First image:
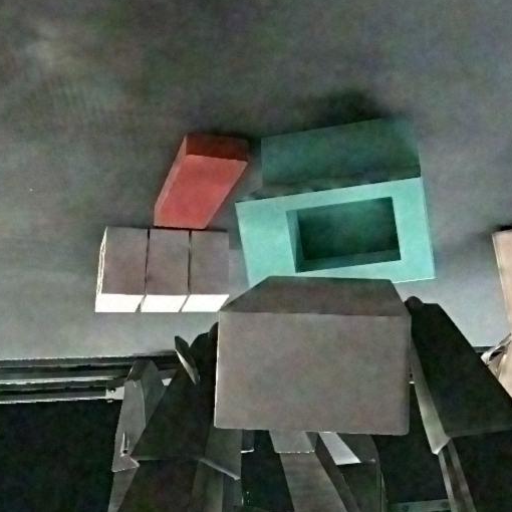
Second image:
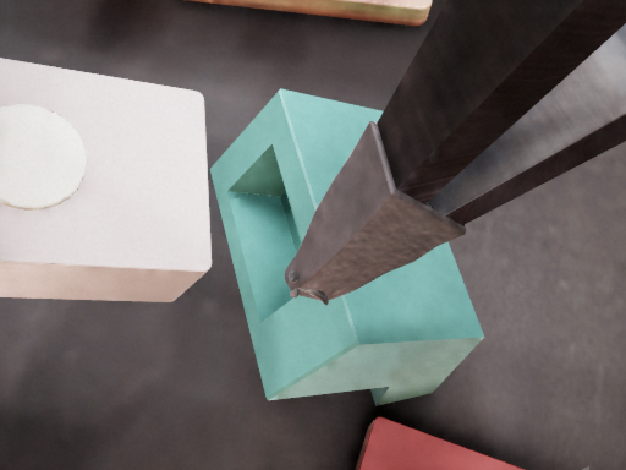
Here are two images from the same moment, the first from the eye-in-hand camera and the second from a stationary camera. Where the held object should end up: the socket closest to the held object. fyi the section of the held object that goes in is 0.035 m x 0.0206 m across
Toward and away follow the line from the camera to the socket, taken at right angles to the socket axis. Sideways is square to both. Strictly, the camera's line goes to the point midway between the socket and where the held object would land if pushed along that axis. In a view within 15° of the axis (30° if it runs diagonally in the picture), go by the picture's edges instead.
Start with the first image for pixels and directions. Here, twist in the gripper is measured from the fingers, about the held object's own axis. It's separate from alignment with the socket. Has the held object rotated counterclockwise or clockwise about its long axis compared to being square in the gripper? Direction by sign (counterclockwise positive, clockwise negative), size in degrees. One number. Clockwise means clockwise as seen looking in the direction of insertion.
-10

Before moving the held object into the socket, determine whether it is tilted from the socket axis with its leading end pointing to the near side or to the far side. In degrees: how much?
far side, 12°

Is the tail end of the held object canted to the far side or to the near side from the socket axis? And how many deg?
near side, 12°

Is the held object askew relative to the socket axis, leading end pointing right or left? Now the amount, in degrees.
0°

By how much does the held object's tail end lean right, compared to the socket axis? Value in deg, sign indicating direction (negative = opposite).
0

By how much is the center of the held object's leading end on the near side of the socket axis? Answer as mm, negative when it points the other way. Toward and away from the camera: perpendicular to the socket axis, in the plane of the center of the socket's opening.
-16

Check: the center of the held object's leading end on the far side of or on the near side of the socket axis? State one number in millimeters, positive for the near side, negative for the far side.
-16

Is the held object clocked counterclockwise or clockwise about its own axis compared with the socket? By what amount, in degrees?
clockwise, 10°

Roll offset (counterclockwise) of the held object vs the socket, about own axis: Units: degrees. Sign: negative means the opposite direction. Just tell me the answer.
-10
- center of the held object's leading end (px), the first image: x=328, y=313
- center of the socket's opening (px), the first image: x=342, y=235
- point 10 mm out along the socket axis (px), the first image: x=339, y=241
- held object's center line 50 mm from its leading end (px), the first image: x=318, y=350
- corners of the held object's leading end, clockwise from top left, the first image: x=269, y=275, x=390, y=279, x=388, y=352, x=267, y=347
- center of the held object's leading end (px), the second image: x=190, y=199
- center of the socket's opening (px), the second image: x=266, y=233
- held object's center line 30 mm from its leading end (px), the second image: x=21, y=183
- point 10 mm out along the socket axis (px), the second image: x=229, y=231
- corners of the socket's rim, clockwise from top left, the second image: x=272, y=143, x=312, y=283, x=260, y=322, x=227, y=191
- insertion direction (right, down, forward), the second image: [0.78, 0.05, 0.63]
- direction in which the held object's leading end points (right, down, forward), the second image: [0.89, 0.07, 0.45]
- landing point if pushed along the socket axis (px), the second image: x=310, y=210
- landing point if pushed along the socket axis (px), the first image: x=340, y=284
